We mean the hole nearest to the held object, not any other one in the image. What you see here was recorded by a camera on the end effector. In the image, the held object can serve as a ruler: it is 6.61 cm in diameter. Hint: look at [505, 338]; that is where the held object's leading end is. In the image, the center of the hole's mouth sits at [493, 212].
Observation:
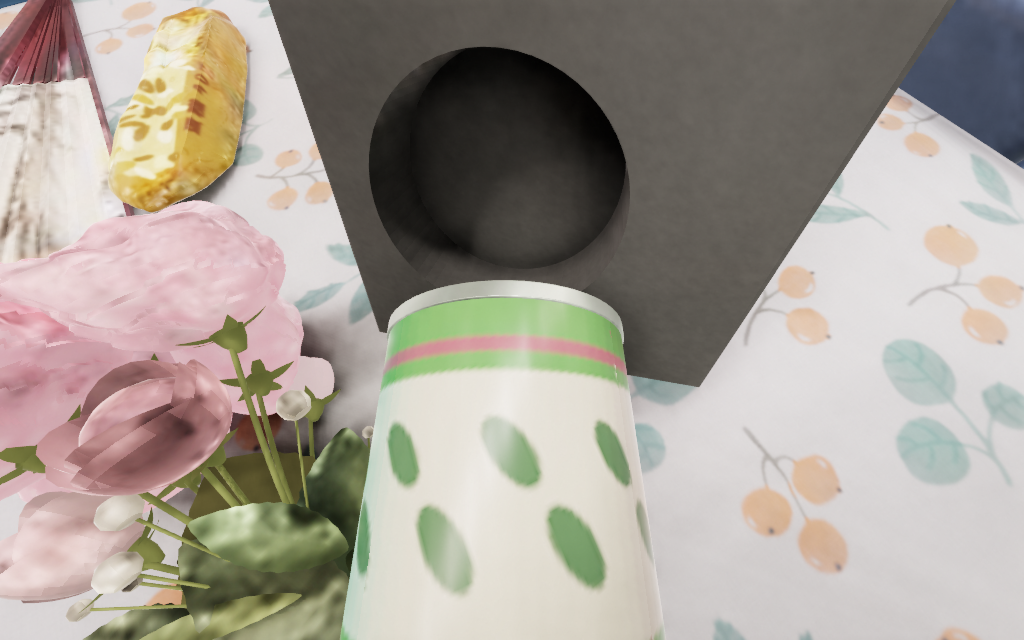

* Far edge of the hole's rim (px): [464, 301]
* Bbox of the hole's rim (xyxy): [369, 46, 629, 311]
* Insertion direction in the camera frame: [0.20, -0.66, 0.72]
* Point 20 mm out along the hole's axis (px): [471, 250]
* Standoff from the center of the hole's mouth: 15.6 mm
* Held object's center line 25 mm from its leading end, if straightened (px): [483, 410]
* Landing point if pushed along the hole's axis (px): [516, 305]
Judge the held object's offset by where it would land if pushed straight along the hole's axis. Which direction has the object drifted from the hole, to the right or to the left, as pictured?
It has drifted to the right.
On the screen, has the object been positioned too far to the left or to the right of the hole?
It has been positioned too far to the right.
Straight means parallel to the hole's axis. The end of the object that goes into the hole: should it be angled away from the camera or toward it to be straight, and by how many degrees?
Away from the camera, 18°
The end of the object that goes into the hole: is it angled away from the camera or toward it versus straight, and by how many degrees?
Toward the camera, 18°
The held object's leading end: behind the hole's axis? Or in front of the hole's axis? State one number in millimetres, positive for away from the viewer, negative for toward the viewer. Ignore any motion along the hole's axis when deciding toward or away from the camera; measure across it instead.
27.7
